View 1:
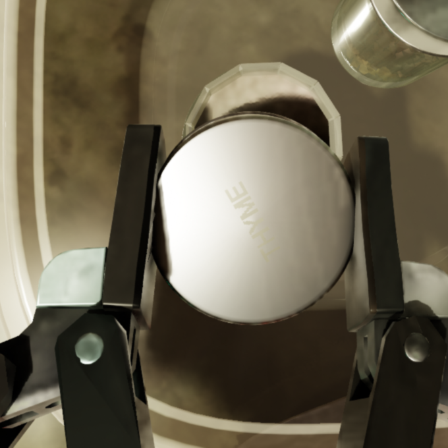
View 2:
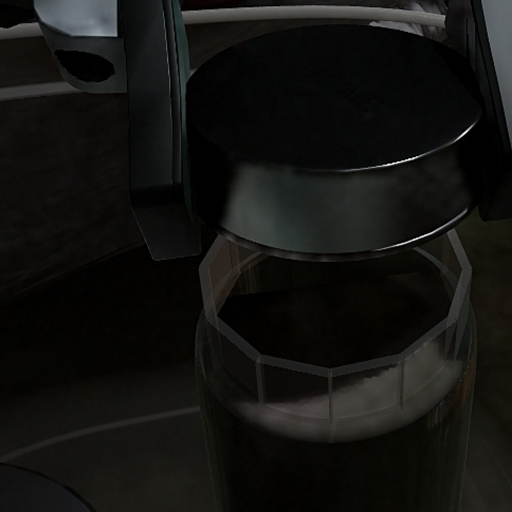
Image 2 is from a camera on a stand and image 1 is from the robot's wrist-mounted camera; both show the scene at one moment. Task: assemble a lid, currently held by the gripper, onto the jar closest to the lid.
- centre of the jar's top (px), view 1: (264, 140)
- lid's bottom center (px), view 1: (252, 209)
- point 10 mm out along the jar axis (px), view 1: (266, 137)
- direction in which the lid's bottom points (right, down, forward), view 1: [-0.08, -0.05, 1.00]
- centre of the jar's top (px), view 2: (337, 268)
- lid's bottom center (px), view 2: (341, 169)
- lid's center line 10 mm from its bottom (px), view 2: (338, 112)
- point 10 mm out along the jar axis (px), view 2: (336, 216)
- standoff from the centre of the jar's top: 4.4 mm
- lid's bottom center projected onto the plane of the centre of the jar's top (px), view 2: (341, 191)
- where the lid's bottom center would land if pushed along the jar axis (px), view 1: (251, 208)
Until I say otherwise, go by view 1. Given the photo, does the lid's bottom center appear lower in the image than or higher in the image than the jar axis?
lower
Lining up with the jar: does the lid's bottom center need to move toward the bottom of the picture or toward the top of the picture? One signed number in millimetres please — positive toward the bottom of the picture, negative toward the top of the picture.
-16.1
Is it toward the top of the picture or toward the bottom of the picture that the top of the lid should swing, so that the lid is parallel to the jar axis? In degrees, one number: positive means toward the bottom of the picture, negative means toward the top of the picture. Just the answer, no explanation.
-7
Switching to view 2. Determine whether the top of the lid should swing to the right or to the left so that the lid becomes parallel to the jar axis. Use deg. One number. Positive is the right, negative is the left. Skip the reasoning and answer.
1
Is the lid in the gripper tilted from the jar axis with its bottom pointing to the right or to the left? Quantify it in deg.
1° right
